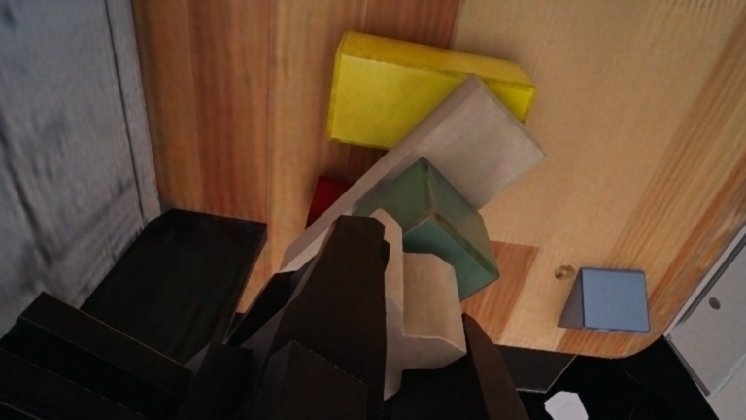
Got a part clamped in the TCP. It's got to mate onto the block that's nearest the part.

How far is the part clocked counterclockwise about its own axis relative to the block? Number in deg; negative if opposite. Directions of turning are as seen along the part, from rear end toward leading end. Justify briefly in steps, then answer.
Across its leading end, its midline runs from (342, 237) to (416, 294)
Matched to the block, that would run from (343, 236) to (414, 295)
So it's rolled about 2° counterclockwise
So: 2
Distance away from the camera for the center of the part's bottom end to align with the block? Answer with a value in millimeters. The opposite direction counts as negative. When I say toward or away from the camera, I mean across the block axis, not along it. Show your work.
Leading end at (380, 267), block at (422, 277)
Gap along the axis ≈ 6.6 mm
Pushed straight on, it lands at (381, 249)
Its miss has a component of 28.8 px toward the camera
Scale that way ≈ 3.08 px/mm
Offset = 28.8 / 3.08 = 9.4 mm
So: 9.4
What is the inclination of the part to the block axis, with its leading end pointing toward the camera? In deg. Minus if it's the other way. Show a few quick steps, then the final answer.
Leading end at (380, 267)
10 mm back along its center line: (379, 297)
If it were straight, that would be at (380, 297)
The difference has a component of 0.6 px away from the camera
At about 3.4 px/mm, that's 0.6 / 3.4 = 0.2 mm
Its rear end leans asin(0.2 / 10) = 1° that way, so its leading end points toward the camera
So: 1
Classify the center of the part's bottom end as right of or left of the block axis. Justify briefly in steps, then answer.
Leading end at (380, 267), block at (422, 277)
Gap along the axis ≈ 6.6 mm
Pushed straight on, it lands at (381, 249)
Its miss has a component of 40.0 px left
Scale that way ≈ 3.98 px/mm
Offset = 40.0 / 3.98 = 10.1 mm
So: left
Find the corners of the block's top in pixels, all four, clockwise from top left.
(341, 275), (431, 209), (503, 279), (414, 332)
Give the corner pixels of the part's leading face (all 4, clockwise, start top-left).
(307, 265), (381, 205), (455, 268), (380, 318)
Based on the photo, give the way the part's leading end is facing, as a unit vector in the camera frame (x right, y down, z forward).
[0.05, -0.56, 0.83]
